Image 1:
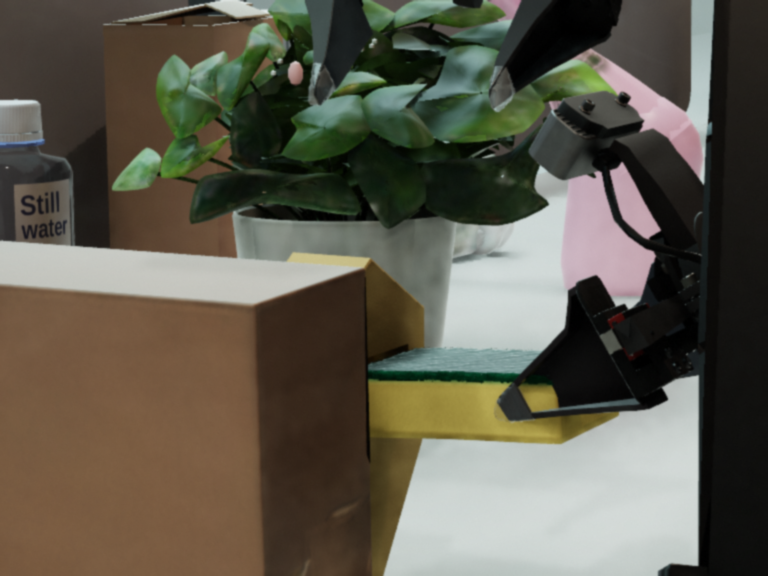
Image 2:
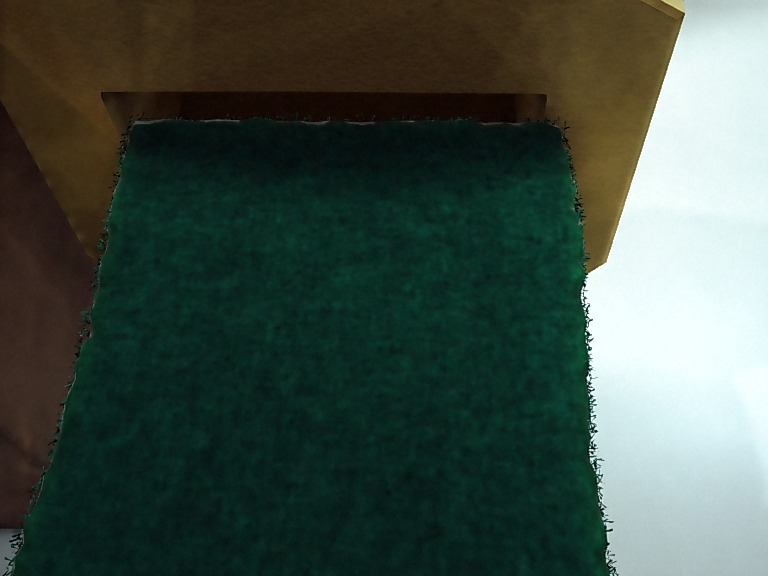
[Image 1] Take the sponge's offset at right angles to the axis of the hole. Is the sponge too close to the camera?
No.
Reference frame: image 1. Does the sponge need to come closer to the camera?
Yes.
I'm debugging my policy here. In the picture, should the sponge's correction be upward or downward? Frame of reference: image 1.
Downward
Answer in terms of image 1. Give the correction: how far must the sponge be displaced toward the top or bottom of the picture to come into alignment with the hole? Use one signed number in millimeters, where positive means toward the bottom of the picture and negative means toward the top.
+1 mm
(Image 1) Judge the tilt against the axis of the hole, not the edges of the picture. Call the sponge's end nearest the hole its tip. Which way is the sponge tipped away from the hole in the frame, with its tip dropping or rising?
dropping
